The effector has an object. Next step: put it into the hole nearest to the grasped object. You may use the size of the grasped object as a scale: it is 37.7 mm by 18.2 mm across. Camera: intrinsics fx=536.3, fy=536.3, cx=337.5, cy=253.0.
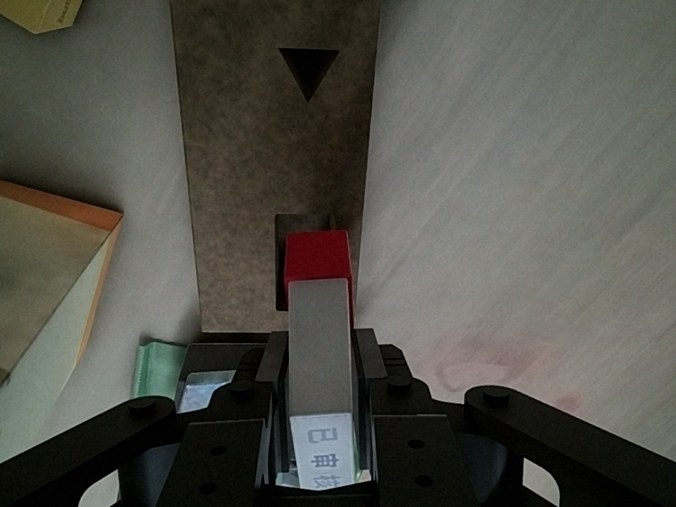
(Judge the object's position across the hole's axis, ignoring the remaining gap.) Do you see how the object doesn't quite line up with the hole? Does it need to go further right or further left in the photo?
It needs to go further left.
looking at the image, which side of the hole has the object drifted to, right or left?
right
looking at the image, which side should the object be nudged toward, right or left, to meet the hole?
left
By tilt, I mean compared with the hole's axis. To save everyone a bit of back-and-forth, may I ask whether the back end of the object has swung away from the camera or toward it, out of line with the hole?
Away
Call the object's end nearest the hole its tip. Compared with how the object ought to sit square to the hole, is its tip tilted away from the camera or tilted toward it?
Toward it
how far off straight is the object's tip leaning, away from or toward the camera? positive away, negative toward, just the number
-5°
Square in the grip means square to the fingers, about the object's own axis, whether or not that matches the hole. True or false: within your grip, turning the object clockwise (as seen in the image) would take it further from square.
False
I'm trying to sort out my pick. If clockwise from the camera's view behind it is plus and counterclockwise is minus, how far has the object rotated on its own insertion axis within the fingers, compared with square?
-2°
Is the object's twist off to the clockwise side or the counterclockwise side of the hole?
counterclockwise
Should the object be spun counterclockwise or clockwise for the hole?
Clockwise
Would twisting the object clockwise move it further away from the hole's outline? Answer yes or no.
No
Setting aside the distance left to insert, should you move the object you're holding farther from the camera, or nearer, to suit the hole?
Farther
